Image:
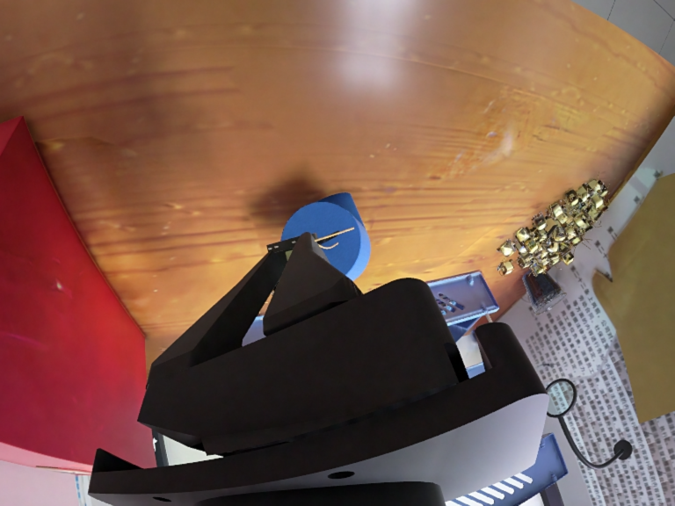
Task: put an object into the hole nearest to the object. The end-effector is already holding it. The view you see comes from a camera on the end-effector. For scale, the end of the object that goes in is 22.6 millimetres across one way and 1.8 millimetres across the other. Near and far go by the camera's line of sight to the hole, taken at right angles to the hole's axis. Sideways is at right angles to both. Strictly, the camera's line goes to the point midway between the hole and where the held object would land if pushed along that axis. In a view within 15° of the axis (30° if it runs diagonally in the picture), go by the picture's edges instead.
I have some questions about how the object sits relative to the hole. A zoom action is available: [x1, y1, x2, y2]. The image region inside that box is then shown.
[280, 220, 400, 340]
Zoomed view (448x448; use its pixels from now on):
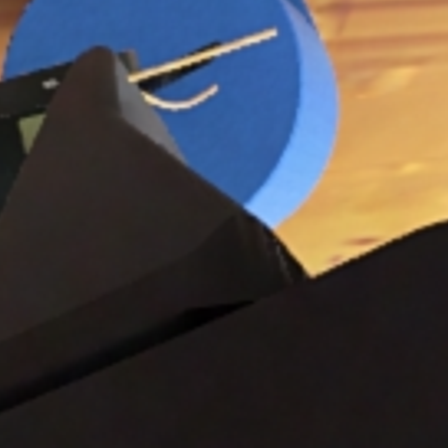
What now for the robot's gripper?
Tilt the object's tail end 9° toward the top of the picture and 9° further from the camera, pivoting on its leading end. Roll it 12° anticlockwise, as seen from its tail end. Shift the object 3.0 mm toward the top of the picture and 9.0 mm further from the camera. Then slide it straight in.
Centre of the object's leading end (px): x=141, y=106
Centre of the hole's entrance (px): x=145, y=86
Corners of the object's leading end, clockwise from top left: x=70, y=122, x=213, y=85, x=215, y=91, x=71, y=128
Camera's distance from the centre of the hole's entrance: 20.4 cm
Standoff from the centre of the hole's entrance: 22.6 mm
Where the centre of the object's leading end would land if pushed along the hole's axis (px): x=187, y=124
